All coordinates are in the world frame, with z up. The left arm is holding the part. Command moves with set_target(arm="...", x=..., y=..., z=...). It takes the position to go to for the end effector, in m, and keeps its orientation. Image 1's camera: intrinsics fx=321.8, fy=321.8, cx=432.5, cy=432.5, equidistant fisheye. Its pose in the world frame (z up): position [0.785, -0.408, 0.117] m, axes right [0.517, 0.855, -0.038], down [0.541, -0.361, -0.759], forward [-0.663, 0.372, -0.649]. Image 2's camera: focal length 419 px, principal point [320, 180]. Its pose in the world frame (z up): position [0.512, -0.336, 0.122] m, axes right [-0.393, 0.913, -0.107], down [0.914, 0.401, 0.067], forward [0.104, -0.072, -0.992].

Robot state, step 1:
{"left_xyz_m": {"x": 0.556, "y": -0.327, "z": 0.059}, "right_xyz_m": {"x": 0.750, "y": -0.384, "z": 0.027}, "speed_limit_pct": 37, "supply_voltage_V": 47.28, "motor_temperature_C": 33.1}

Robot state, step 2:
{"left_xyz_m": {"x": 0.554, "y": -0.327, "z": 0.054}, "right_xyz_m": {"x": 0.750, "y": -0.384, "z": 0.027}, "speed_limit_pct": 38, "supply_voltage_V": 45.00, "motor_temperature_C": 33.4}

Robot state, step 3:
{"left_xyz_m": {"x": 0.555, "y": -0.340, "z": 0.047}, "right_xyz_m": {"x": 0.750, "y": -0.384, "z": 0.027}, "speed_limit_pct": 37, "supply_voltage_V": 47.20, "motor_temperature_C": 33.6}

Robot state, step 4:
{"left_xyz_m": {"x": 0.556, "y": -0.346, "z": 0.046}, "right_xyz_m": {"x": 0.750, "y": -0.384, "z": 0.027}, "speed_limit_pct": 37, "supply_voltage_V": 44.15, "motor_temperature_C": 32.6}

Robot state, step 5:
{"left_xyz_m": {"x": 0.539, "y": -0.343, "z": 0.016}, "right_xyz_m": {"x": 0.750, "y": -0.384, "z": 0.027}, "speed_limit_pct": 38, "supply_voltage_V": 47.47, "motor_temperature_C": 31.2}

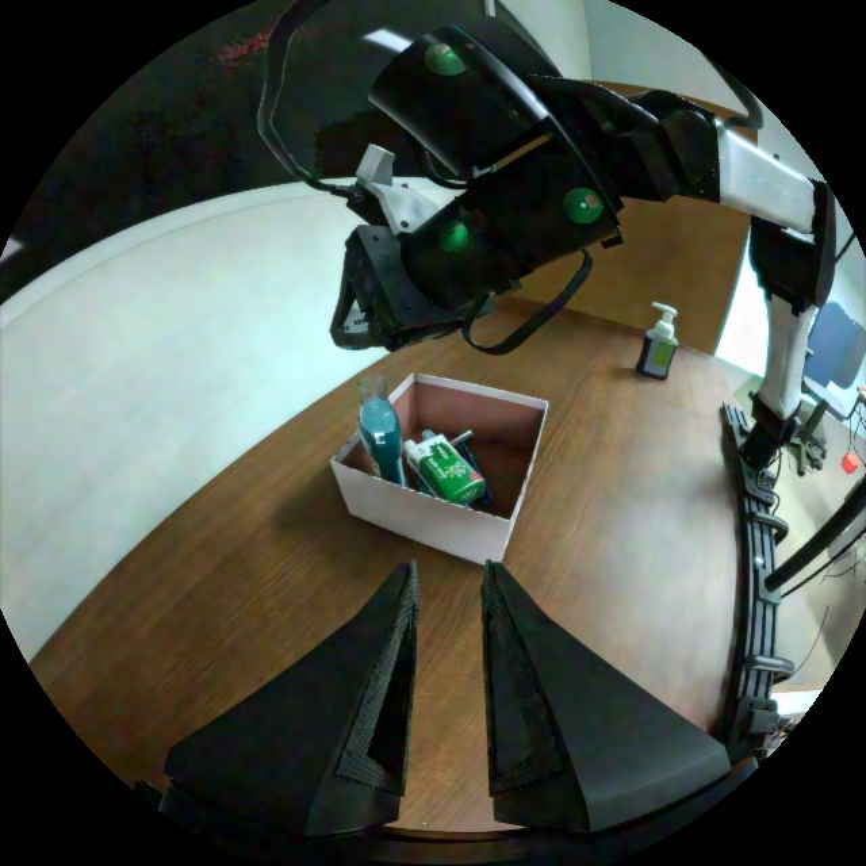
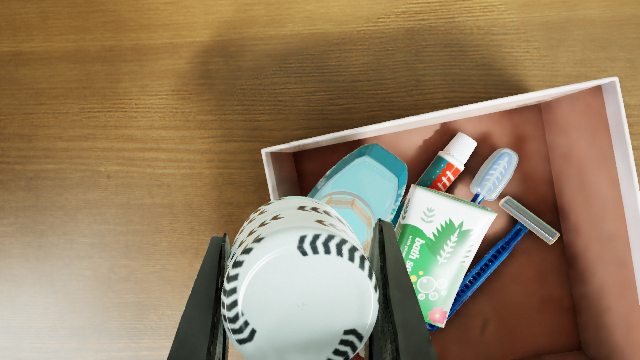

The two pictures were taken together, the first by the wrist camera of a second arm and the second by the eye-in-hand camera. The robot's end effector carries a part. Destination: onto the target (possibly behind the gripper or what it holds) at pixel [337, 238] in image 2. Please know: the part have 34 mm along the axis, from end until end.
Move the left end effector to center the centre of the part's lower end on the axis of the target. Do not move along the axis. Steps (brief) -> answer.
Now at {"x": 0.539, "y": -0.343, "z": 0.016}
Move by {"x": 0.000, "y": 0.010, "z": 0.000}
x: 0.539 + 0.000 = 0.539
y: -0.343 + 0.010 = -0.333
z: 0.016 + 0.000 = 0.016
So: set_target(arm="left", x=0.539, y=-0.333, z=0.016)

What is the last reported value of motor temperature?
31.2 C

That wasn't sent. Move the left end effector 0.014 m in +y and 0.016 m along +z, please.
set_target(arm="left", x=0.539, y=-0.329, z=0.032)
